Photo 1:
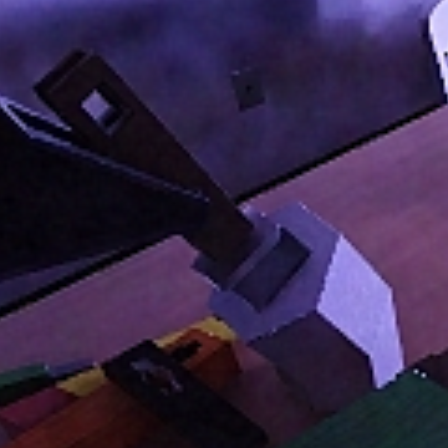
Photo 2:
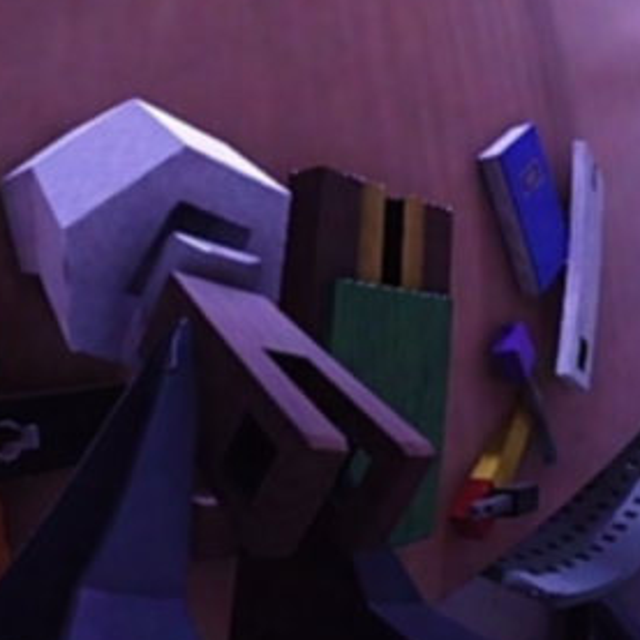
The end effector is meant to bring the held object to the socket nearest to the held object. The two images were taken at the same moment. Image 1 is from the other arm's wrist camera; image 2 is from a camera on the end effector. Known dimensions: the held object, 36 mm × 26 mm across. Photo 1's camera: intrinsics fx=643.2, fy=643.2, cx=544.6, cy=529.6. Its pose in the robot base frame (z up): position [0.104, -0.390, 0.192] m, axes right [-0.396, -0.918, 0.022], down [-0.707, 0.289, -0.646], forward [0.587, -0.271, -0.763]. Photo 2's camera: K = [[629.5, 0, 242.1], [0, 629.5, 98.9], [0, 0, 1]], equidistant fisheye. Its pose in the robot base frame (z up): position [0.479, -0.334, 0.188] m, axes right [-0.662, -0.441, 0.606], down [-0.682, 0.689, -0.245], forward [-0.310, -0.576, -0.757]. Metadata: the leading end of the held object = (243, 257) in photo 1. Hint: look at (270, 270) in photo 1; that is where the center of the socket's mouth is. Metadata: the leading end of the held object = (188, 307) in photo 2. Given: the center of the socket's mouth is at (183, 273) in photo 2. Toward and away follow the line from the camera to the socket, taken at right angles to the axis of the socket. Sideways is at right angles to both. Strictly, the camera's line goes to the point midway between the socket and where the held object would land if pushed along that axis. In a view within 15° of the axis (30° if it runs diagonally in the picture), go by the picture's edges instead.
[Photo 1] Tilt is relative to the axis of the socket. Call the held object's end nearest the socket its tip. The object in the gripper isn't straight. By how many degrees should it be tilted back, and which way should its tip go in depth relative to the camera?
11°, tip away from the camera
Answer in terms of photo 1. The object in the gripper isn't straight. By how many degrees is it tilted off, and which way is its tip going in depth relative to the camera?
11°, tip toward the camera
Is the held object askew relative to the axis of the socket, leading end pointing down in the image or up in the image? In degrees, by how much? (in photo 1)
6° down
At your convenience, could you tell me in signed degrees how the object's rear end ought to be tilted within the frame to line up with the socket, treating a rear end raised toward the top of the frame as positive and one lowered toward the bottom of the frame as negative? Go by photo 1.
-6°
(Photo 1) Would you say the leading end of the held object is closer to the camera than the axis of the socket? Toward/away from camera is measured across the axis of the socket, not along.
No
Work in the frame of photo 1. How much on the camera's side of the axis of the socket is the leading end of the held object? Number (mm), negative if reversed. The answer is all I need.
-2.2
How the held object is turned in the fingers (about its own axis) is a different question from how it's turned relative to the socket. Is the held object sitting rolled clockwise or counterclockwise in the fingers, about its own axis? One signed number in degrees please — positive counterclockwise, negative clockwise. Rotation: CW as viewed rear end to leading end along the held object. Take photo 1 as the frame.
5
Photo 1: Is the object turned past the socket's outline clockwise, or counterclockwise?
counterclockwise
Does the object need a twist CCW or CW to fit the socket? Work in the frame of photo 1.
It needs a 5° twist CW.
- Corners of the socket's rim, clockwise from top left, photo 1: (281, 225), (313, 251), (259, 316), (229, 287)
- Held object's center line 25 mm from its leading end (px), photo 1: (196, 208)
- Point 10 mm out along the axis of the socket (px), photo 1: (254, 256)
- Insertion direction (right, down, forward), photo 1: [0.31, 0.24, 0.92]
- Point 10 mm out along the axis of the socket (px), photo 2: (198, 293)
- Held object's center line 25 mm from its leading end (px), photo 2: (222, 352)
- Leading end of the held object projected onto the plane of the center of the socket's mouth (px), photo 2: (170, 282)
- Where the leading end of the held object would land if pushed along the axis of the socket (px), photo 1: (263, 274)
